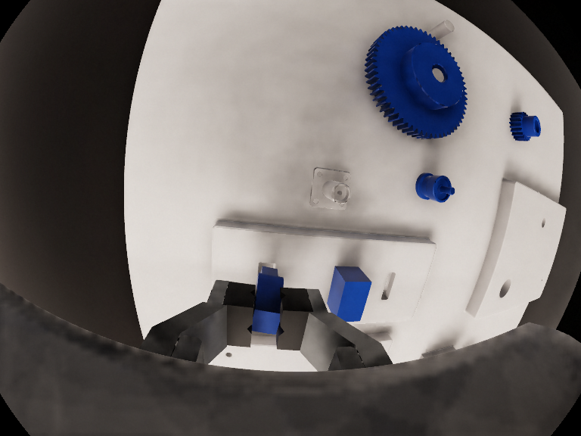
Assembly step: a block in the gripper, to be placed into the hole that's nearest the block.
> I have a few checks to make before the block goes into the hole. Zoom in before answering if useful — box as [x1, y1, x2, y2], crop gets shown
[200, 230, 320, 350]
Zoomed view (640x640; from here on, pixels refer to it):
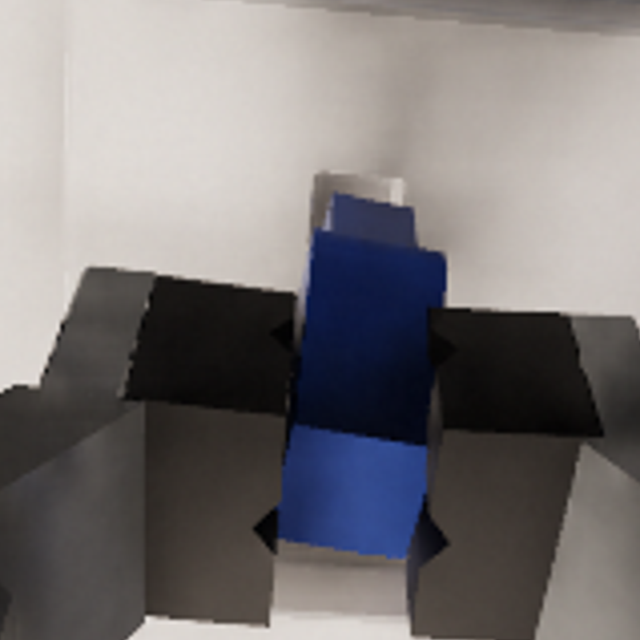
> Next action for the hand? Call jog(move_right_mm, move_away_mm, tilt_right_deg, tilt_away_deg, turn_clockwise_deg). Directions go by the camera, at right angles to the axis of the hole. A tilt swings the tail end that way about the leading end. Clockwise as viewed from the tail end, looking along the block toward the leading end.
jog(0.0, 1.6, 0, 0, -7)
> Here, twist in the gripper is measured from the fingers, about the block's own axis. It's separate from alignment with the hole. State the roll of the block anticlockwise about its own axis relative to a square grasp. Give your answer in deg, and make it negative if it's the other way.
-6
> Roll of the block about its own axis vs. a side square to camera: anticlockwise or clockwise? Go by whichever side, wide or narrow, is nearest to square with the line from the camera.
Clockwise
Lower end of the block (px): [349, 297]
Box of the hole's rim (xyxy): [299, 171, 404, 374]
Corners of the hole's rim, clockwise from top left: [314, 171], [404, 179], [382, 374], [299, 368]
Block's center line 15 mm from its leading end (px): [350, 400]
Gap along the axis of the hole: 6.3 mm
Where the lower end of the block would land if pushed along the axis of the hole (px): [349, 261]
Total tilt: 0 degrees
